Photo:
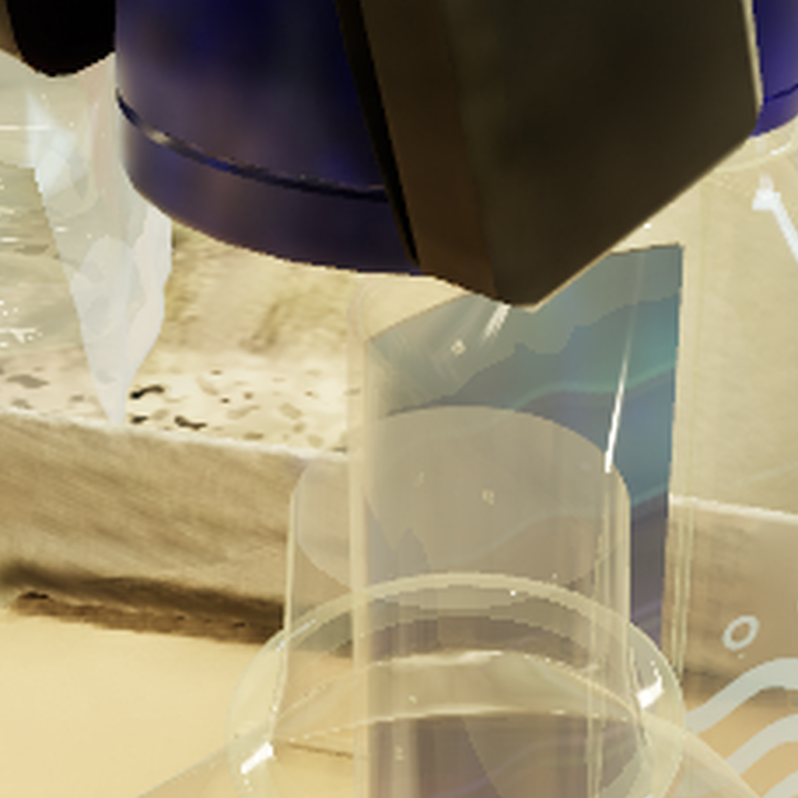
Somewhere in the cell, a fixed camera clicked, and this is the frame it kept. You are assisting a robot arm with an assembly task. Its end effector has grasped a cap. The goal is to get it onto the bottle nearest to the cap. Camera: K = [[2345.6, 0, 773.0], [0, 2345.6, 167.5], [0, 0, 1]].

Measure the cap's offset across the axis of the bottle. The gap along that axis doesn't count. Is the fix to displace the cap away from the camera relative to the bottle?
Yes
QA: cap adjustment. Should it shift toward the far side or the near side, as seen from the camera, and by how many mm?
Far side, 5 mm
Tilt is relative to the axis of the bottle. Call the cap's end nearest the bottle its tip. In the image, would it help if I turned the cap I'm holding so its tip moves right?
Yes
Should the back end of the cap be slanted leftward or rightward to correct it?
It should be slanted leftward.
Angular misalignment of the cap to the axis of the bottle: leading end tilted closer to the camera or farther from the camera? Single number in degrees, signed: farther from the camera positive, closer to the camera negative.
-8
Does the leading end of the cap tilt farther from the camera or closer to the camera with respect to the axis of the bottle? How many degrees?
closer, 8°
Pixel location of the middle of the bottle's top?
(462, 501)
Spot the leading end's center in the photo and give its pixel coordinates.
(377, 181)
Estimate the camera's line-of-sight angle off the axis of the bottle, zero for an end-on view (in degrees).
54°
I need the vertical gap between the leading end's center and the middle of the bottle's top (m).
0.027 m
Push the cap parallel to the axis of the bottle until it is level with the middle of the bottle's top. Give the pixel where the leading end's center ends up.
(380, 551)
